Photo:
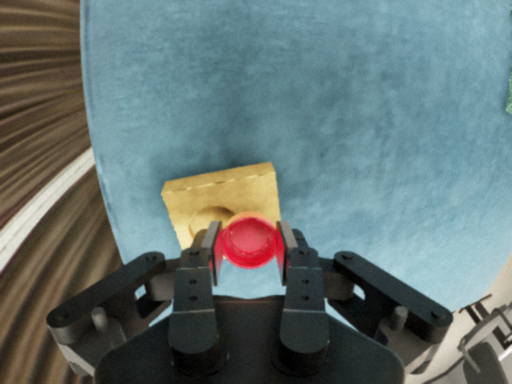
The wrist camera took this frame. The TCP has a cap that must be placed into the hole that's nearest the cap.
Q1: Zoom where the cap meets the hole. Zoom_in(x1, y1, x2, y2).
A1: zoom_in(130, 120, 310, 300)
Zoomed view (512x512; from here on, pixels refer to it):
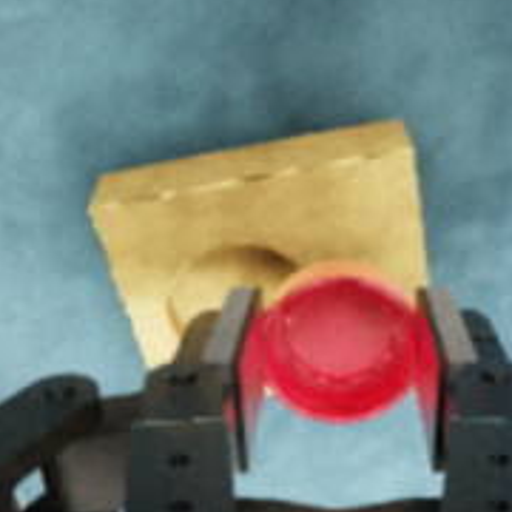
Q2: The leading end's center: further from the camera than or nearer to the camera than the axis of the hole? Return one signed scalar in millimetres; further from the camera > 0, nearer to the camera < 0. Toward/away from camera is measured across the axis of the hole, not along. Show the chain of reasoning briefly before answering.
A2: Leading end at [339, 328], hole at [240, 308]
Gap along the axis ≈ 19.1 mm
Pushed straight in, it lands at [331, 277]
Its miss has a component of 23.8 px nearer to the camera
Scale that way ≈ 3.47 px/mm
Offset = 23.8 / 3.47 = 6.9 mm
=> -6.9
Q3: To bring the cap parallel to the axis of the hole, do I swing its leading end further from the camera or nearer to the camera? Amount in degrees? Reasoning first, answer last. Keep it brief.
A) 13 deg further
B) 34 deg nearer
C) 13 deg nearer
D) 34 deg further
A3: Leading end at [339, 328]
10 mm back along its center line: [340, 349]
If it were straight, that would be at [344, 359]
The difference has a component of 8.8 px nearer to the camera
At about 3.79 px/mm, that's 8.8 / 3.79 = 2.3 mm
Its back end leans asin(2.3 / 10) = 13° that way, so its leading end points further from the camera
=> C
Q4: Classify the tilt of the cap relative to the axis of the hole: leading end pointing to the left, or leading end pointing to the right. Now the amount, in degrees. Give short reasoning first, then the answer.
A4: Leading end at [339, 328]
10 mm back along its center line: [340, 349]
If it were straight, that would be at [344, 359]
The difference has a component of 4.0 px to the left
At about 4.99 px/mm, that's 4.0 / 4.99 = 0.8 mm
Its back end leans asin(0.8 / 10) = 5° that way, so its leading end points to the right
=> 5 deg right
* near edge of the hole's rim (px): [233, 244]
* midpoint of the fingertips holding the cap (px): [340, 342]
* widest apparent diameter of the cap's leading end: 151 px
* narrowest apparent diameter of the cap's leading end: 136 px
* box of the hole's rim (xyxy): [166, 243, 316, 365]
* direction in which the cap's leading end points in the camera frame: [-0.04, -0.27, 0.96]
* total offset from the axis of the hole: 22.7 mm
